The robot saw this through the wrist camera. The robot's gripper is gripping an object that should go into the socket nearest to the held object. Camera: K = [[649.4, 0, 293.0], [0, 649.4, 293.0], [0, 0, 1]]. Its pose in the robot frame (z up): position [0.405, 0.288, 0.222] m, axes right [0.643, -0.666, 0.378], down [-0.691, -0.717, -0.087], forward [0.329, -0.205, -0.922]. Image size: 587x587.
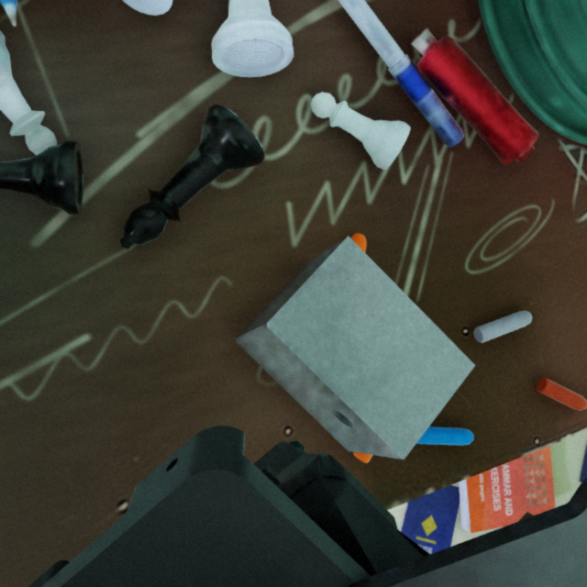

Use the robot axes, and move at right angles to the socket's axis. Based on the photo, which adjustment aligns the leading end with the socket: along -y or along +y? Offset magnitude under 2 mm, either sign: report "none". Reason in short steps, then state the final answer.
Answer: Move right ≈ 4.8 mm, along [0.00, -0.92, 0.39]
Move to the far side ≈ 4.3 mm, along [0.00, -0.39, -0.92]
y: 4.8 × -0.92 + 4.3 × -0.39 = -6.1 mm
So: -y
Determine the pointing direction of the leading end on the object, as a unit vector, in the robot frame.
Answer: [1.00, 0.01, 0.10]
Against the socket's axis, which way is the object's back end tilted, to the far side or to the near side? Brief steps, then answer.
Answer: If it were straight, the object would be seen about 80° from end-on
It's seen about 86° from end-on
Its back end leans 86 - 80 = 6° to the far side, so its leading end points to the near side
So: Far side
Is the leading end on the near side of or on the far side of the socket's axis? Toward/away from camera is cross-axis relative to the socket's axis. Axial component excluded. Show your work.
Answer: Leading end at (300, 444), socket at (342, 418)
Gap along the axis ≈ 15.7 mm
Pushed straight in, it lands at (332, 405)
Its miss has a component of 3.3 px to the near side
Scale that way ≈ 0.76 px/mm
Offset = 3.3 / 0.76 = 4.3 mm
So: Near side
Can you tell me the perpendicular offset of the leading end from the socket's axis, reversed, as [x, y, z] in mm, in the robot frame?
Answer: [0.0, -6.1, -2.1]
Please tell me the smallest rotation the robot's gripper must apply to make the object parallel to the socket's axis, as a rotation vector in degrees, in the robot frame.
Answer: [0, 6, -1]
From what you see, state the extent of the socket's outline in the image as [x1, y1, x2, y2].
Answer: [331, 409, 352, 427]
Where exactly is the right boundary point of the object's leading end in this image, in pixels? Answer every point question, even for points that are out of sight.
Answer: (307, 450)
